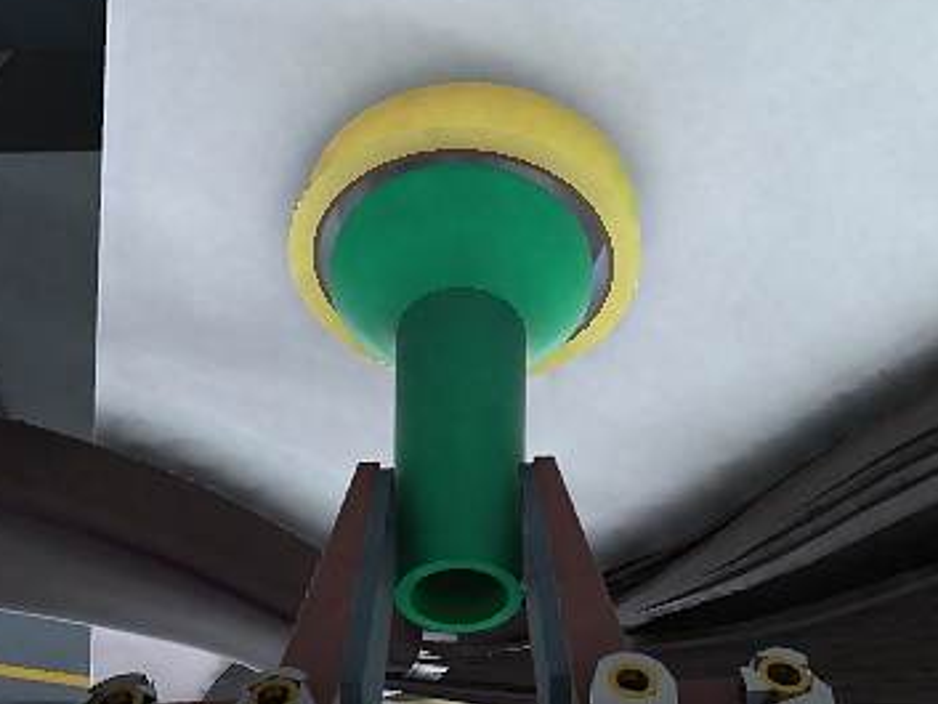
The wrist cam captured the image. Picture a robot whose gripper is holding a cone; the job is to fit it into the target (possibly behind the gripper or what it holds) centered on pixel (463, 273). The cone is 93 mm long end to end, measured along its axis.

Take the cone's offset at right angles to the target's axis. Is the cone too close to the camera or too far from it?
Too close
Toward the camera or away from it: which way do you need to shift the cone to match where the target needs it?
Away
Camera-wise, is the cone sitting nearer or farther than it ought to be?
nearer
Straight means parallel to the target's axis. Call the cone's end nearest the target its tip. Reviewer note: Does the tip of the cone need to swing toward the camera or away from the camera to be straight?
The tip needs to swing 5° toward the camera.
